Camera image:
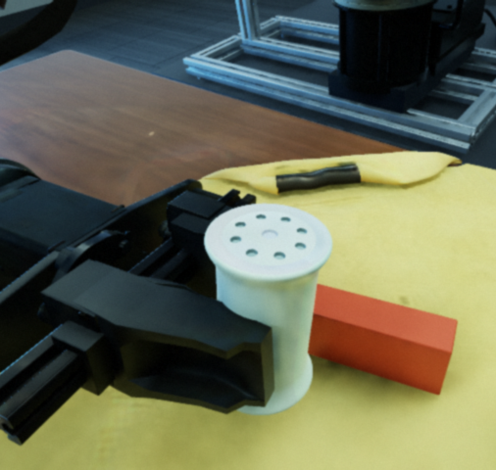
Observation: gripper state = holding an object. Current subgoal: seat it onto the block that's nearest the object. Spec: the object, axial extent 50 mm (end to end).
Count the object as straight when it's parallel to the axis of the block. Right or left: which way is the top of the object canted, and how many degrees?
Right, 10.7 degrees

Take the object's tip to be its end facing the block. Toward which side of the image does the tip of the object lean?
Left

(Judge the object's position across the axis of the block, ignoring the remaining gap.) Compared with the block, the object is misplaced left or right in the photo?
Left

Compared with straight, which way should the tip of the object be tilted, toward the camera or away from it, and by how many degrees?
Away from the camera, 6.4°

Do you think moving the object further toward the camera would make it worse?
Yes

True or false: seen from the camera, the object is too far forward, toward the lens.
True
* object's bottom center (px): [262, 370]
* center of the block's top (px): [327, 300]
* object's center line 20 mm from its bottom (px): [265, 324]
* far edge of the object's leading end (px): [259, 332]
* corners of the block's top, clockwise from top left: [229, 259], [458, 319], [452, 354], [210, 284]
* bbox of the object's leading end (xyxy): [211, 332, 312, 417]
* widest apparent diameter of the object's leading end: 101 px
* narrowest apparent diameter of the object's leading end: 84 px
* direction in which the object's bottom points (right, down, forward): [-0.10, 0.82, 0.57]
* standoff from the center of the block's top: 3.3 mm
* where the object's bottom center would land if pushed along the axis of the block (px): [264, 376]
